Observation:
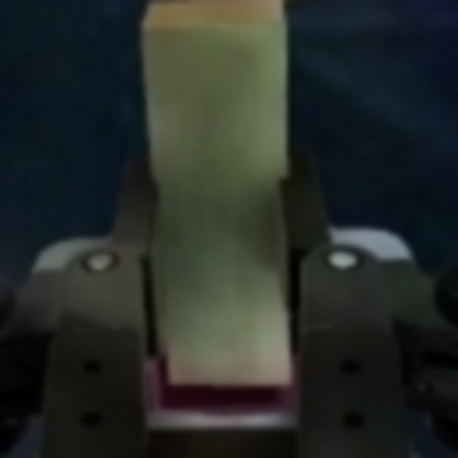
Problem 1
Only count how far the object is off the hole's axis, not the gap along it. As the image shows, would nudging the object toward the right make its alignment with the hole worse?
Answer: Yes

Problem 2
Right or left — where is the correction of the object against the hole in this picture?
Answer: Left

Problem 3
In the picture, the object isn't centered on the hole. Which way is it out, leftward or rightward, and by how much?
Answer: Rightward, 3 mm

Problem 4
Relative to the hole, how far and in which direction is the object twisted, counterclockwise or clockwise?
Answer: It's twisted 5° clockwise.

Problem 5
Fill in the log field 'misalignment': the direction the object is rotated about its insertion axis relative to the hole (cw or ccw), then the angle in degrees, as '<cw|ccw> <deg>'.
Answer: cw 5

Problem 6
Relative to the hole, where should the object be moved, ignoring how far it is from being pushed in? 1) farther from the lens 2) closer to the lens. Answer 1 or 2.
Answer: 2
